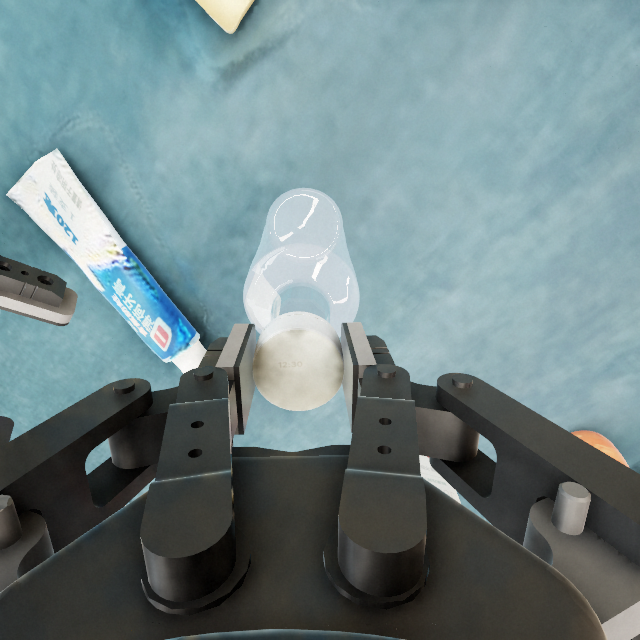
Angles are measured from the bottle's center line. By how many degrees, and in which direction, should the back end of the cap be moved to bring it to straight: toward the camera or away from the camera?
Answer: 5°, away from the camera
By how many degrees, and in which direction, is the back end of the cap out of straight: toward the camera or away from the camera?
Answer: 5°, toward the camera
